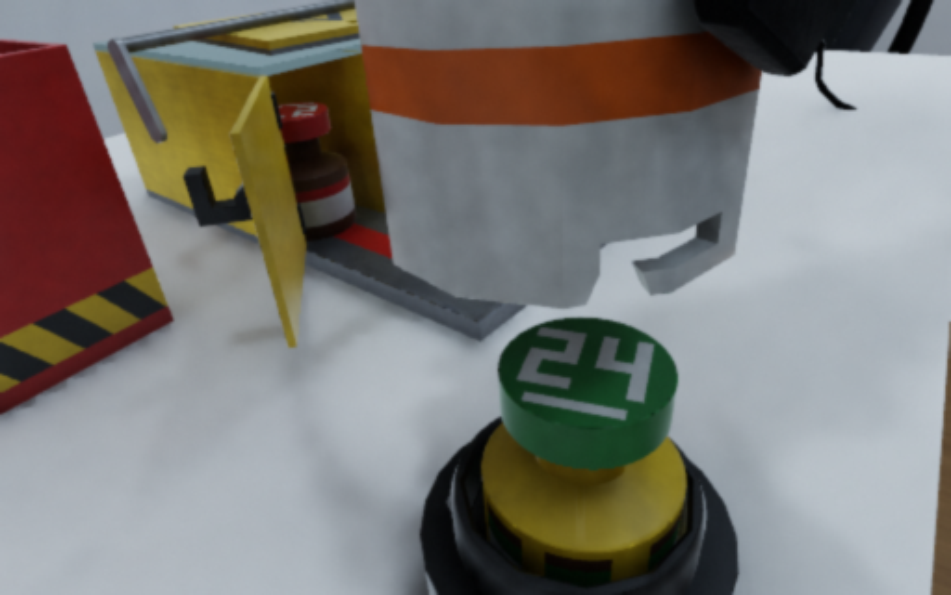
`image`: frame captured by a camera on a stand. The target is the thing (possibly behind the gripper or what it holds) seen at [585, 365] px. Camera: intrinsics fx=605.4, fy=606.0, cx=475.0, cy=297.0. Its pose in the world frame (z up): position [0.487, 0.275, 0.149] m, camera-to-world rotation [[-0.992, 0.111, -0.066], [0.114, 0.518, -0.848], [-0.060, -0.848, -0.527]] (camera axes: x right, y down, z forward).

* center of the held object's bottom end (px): (555, 224)
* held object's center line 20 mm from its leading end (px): (555, 115)
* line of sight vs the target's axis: 51.8 degrees
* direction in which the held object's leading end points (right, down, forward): [0.07, 0.88, 0.48]
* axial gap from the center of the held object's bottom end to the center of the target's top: 22.5 mm
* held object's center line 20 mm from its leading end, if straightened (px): (557, 117)
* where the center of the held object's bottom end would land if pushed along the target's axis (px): (554, 323)
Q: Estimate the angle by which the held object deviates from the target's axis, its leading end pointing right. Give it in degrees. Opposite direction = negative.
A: 1.0
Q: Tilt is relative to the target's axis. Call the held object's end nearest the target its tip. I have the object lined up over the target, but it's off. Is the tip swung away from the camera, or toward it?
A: Toward the camera.
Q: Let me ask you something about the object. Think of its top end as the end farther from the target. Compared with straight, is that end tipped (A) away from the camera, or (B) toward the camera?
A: A
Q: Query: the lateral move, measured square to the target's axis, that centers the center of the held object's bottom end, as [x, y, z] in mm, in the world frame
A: [-2.6, 14.7, 0.0]
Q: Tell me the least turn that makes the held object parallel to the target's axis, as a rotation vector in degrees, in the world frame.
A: [-3, 0, 0]
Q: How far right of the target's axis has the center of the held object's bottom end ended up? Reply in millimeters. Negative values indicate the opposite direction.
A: -6.3
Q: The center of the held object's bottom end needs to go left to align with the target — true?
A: no
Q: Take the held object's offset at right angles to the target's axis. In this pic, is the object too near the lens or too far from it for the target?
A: Too far
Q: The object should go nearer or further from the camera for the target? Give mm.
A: Nearer, 13.5 mm.
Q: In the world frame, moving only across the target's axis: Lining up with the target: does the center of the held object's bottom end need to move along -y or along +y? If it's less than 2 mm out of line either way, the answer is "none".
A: +y
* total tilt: 3.2 degrees
